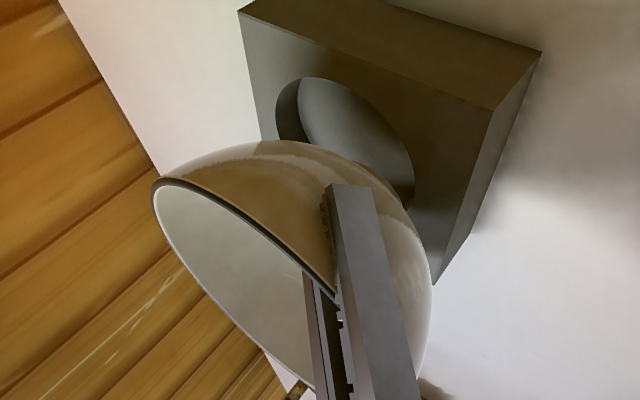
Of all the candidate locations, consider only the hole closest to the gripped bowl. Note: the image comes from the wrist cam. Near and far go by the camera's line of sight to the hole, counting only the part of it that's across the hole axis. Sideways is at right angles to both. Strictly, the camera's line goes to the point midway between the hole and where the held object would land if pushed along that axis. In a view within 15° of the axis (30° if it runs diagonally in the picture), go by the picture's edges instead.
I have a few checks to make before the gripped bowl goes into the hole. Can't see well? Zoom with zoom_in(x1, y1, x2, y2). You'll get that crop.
zoom_in(170, 0, 550, 380)
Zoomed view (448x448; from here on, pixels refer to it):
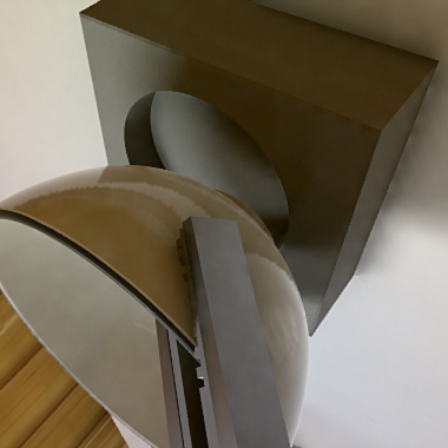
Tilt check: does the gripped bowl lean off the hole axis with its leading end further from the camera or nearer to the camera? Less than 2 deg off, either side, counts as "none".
none
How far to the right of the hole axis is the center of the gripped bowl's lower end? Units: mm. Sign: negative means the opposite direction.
21
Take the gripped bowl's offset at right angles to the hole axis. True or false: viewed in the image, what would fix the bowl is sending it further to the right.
False
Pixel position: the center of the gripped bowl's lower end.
(228, 233)
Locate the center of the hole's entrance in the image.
(199, 184)
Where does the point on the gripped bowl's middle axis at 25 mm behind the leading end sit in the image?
(186, 278)
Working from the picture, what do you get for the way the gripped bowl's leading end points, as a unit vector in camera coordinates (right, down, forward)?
[0.62, -0.62, 0.49]
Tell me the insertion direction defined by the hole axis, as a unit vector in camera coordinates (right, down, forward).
[0.62, -0.62, 0.48]
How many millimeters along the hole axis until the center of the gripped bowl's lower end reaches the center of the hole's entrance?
12 mm
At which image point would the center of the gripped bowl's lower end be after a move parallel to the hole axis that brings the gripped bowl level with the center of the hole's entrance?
(246, 213)
